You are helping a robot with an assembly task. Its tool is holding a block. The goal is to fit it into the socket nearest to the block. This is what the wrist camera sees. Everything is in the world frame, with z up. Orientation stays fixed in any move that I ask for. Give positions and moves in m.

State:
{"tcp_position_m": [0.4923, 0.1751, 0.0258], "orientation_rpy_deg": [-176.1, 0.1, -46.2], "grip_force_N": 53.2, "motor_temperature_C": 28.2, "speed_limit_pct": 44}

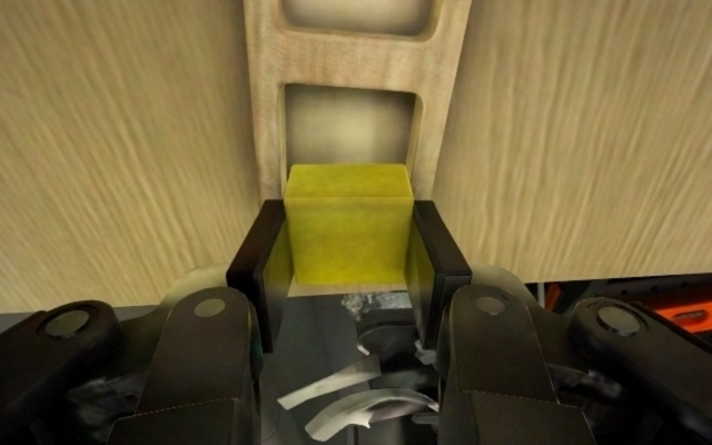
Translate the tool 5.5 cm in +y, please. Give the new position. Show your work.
Now at [0.4923, 0.1751, 0.0258]
Move by [0.0000, 0.0550, 0.0000]
x: 0.4923 + 0.0000 = 0.4923
y: 0.1751 + 0.0550 = 0.2301
z: 0.0258 + 0.0000 = 0.0258
Answer: [0.4923, 0.2301, 0.0258]
